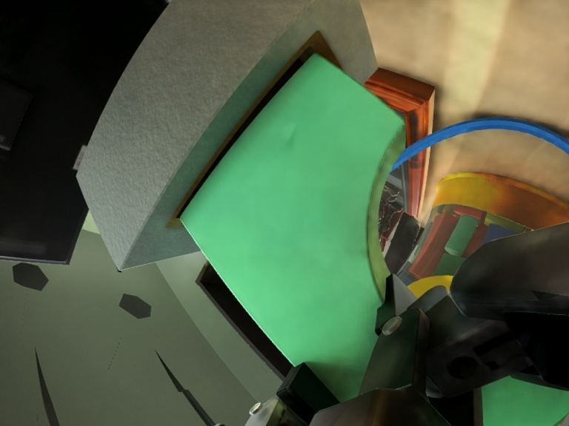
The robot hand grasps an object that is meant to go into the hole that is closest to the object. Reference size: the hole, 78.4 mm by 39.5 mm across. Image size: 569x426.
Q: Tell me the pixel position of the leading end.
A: (263,148)
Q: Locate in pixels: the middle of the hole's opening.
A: (261,146)
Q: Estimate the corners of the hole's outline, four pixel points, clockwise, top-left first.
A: (310,44), (340,88), (232,213), (174,219)
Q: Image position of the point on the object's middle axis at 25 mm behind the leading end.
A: (307,193)
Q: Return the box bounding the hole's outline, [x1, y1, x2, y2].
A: [174, 44, 340, 219]
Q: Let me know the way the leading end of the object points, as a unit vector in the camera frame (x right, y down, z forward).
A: [-0.64, -0.72, 0.28]
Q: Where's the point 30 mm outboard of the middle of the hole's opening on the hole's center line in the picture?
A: (314,200)
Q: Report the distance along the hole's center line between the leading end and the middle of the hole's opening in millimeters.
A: 2.3 mm
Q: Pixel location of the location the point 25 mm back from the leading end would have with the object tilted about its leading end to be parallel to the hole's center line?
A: (308,194)
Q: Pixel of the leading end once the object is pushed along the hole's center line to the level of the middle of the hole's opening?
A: (259,144)
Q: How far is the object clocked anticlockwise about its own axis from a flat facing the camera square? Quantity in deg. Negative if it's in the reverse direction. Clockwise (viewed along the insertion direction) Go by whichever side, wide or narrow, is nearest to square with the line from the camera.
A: 12
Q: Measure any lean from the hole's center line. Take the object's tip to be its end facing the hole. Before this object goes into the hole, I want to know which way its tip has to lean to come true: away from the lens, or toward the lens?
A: Toward the lens
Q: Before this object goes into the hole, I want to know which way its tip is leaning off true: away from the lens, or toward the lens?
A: Away from the lens
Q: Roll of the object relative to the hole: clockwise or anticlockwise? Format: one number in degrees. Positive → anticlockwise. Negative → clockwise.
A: -1
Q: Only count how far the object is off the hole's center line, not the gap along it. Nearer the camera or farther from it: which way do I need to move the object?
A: Farther from it.
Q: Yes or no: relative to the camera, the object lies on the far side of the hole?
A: No
